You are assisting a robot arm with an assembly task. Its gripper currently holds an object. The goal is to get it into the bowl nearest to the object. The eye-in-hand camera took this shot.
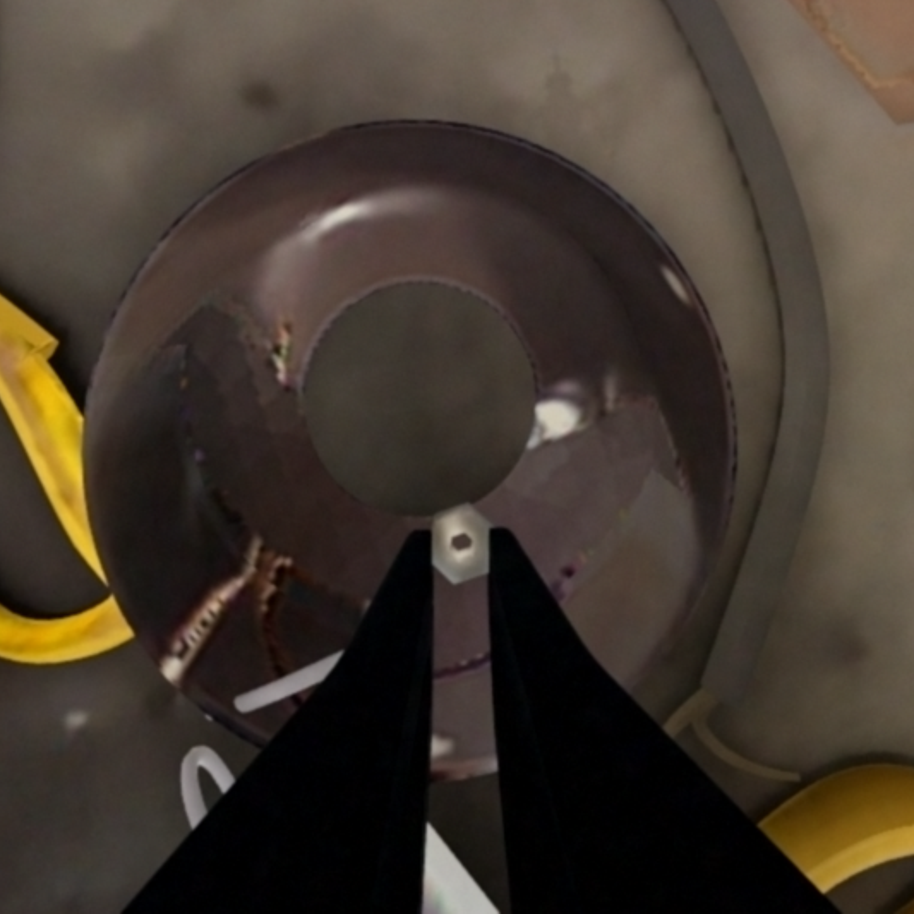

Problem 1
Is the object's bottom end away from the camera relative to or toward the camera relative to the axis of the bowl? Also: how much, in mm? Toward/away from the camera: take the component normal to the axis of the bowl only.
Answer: 14.1 mm away
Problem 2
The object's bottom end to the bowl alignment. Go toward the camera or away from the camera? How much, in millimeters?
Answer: 14.1 mm toward
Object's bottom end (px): x=460, y=537
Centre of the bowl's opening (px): x=413, y=442
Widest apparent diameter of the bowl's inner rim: 656 px
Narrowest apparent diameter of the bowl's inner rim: 642 px
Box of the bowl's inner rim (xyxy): [88, 125, 732, 779]
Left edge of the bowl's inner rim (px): x=85, y=442
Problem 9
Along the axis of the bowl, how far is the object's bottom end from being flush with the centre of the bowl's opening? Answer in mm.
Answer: Unclear when looking along the axis: roughly 0 to 8 mm. A side view would settle it.
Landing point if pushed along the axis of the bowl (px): x=460, y=532
